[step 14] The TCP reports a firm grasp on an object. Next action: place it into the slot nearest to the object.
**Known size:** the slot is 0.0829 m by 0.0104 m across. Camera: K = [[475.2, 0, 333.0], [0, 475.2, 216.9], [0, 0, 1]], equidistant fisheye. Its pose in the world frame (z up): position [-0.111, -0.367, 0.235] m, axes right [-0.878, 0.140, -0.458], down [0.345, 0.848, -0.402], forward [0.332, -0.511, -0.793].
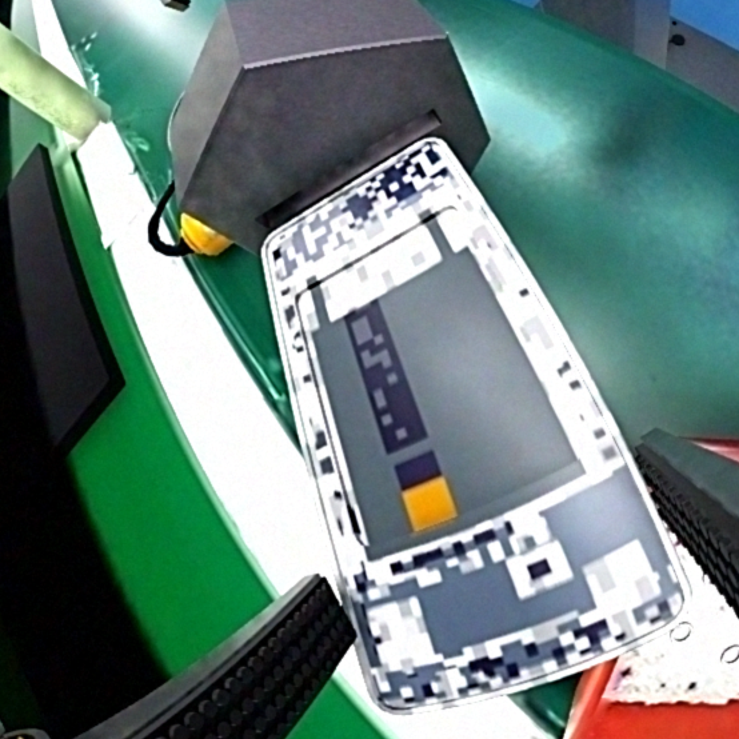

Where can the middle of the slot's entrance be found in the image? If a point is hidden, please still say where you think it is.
[346, 171]

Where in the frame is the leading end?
[348, 191]

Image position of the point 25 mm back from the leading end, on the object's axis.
[367, 240]

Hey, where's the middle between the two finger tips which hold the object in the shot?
[492, 546]

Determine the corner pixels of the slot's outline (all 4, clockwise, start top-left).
[253, 219], [434, 107], [442, 123], [268, 229]

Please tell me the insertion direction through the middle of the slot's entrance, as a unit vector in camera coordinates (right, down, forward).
[-0.29, -0.77, 0.56]

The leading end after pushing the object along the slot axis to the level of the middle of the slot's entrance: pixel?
[340, 173]

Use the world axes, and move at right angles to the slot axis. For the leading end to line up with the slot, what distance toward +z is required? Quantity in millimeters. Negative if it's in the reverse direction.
-1.0

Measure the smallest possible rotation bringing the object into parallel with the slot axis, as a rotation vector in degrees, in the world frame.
[-9, -2, -2]

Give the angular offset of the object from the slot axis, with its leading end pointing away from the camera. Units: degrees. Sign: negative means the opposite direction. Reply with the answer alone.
9.5

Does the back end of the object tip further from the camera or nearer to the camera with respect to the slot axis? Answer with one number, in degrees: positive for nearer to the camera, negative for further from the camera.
9.5

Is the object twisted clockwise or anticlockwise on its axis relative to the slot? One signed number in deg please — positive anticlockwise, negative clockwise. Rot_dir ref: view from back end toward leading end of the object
-0.9

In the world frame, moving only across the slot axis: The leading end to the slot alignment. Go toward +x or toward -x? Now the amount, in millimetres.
-x, 2.0 mm

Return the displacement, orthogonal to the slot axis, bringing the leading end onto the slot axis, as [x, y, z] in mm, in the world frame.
[-2.0, -0.4, -1.0]

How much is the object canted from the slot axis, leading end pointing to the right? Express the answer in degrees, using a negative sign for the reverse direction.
0.5
